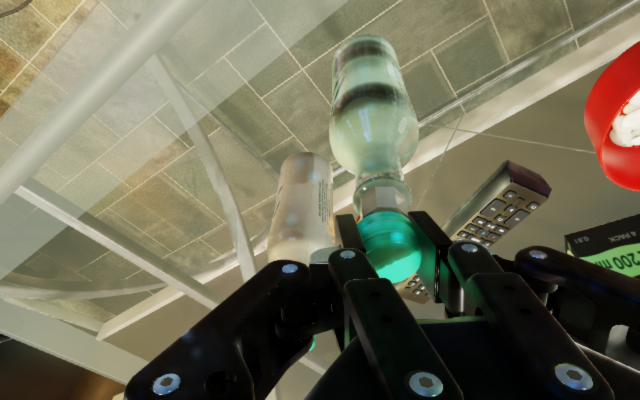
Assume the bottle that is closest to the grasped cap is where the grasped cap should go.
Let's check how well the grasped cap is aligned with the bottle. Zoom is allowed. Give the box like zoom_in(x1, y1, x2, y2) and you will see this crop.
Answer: zoom_in(330, 190, 440, 300)
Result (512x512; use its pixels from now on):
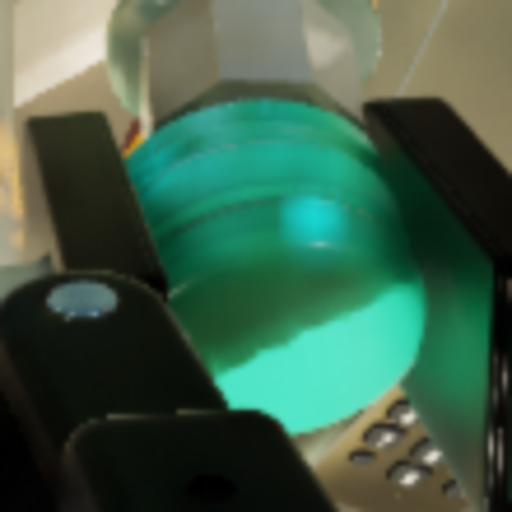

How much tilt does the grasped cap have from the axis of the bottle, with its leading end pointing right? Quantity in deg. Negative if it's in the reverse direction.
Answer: -5

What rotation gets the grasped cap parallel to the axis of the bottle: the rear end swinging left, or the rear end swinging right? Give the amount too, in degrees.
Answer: 5° left

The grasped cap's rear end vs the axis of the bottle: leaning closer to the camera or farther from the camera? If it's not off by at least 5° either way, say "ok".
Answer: ok

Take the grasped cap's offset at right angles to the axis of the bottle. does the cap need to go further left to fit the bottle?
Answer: no

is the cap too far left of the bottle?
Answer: yes
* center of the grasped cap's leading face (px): (241, 204)
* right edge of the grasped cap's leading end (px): (387, 179)
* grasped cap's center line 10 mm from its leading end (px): (262, 289)
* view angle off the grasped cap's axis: 47°
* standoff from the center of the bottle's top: 5.1 mm
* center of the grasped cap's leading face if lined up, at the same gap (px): (261, 200)
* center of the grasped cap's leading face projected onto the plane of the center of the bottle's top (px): (236, 163)
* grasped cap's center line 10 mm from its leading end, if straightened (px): (252, 291)
